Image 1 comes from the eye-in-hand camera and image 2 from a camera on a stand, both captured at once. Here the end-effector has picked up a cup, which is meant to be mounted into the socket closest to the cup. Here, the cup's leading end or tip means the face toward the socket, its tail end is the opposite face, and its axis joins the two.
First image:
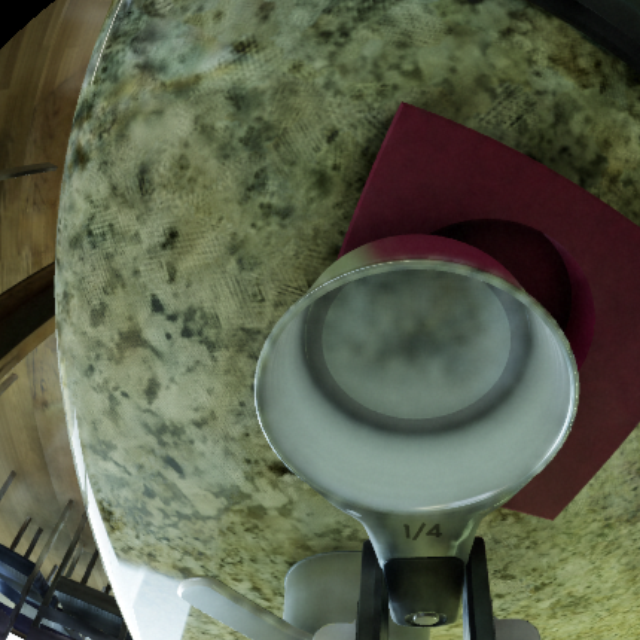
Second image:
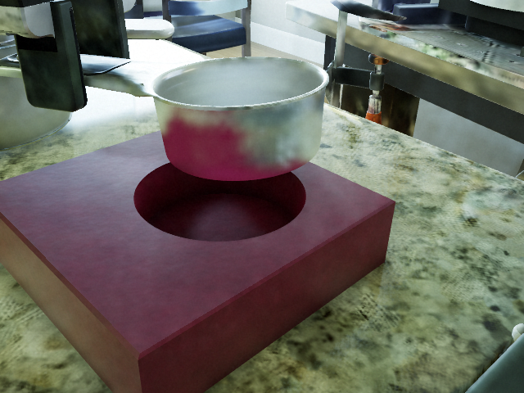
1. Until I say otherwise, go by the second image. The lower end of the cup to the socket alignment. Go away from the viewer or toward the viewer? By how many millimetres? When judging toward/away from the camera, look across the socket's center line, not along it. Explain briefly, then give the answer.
The second image: leading end at [243, 149], socket at [220, 191]
The first image: leading end at [416, 346], socket at [486, 332]
Let g be the gap along the axis, d the offset away from the second image's camera, and s the offset to the right in the second image
s ≈ 7.8 mm
In the second image it looks 14.7 mm out along the axis: 0.86 g + 0.51 d - 0.01 s = 14.7
In the first image it looks -15.9 mm across the axis (right is positive): -1.0 d - 0.03 s = -15.9
Solving: g = 7.9 mm, d = 15.7 mm
Answer: toward, 15.7 mm
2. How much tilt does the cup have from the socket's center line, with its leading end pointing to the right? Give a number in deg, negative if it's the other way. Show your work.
Leading end at [243, 149]
20 mm back along its center line: [239, 94]
If it were straight, that would be at [243, 95]
The difference has a component of 4.0 px to the left
At about 2.97 px/mm, that's 4.0 / 2.97 = 1.3 mm
Its tail end leans asin(1.3 / 20) = 4° that way, so its leading end points to the right
Answer: 4
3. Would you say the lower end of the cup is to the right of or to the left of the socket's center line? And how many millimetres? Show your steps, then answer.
Leading end at [243, 149], socket at [220, 191]
Gap along the axis ≈ 8.0 mm
Pushed straight in, it lands at [243, 169]
Its miss has a component of 22.5 px to the right
Scale that way ≈ 2.86 px/mm
Offset = 22.5 / 2.86 = 7.9 mm
Answer: right, 7.9 mm
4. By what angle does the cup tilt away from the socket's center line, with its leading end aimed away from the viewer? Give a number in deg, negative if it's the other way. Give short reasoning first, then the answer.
Leading end at [243, 149]
20 mm back along its center line: [239, 94]
If it were straight, that would be at [243, 95]
The difference has a component of 1.1 px away from the viewer
At about 1.05 px/mm, that's 1.1 / 1.05 = 1.0 mm
Its tail end leans asin(1.0 / 20) = 3° that way, so its leading end points toward the viewer
Answer: -3
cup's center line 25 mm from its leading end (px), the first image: [416, 418]
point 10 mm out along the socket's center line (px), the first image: [493, 351]
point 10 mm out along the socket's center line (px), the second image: [220, 165]
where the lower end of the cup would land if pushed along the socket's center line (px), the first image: [415, 332]
